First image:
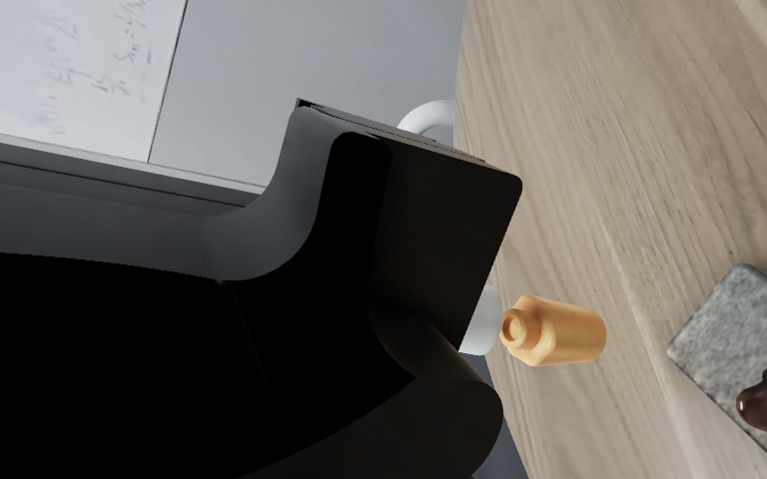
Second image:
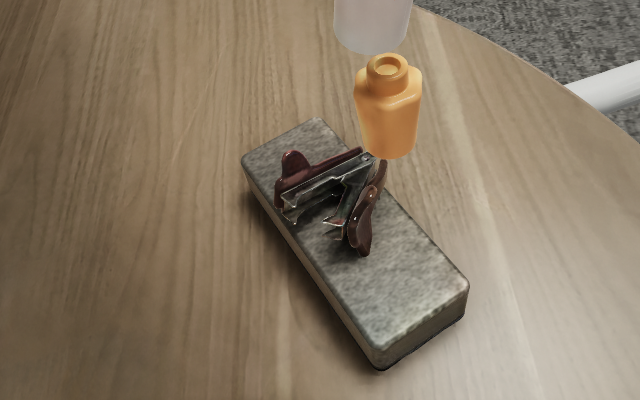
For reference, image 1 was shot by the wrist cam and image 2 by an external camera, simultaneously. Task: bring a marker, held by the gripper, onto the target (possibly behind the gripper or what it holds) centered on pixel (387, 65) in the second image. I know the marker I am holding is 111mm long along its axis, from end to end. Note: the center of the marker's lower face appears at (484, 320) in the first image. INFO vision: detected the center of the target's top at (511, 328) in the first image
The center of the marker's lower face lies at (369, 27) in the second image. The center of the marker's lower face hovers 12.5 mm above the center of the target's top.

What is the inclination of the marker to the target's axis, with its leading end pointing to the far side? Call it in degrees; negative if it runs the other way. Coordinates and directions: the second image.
9
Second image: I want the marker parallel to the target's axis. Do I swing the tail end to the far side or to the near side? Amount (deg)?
far side, 9 deg
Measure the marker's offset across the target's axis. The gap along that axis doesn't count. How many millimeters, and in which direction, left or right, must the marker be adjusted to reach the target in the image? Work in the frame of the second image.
3.8 mm, right
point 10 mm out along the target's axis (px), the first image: (482, 325)
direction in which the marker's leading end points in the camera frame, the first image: [0.93, 0.23, 0.30]
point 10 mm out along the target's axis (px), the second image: (386, 33)
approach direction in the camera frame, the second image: [0.12, 0.57, 0.81]
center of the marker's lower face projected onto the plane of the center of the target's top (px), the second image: (372, 67)
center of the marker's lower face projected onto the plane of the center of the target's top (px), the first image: (520, 323)
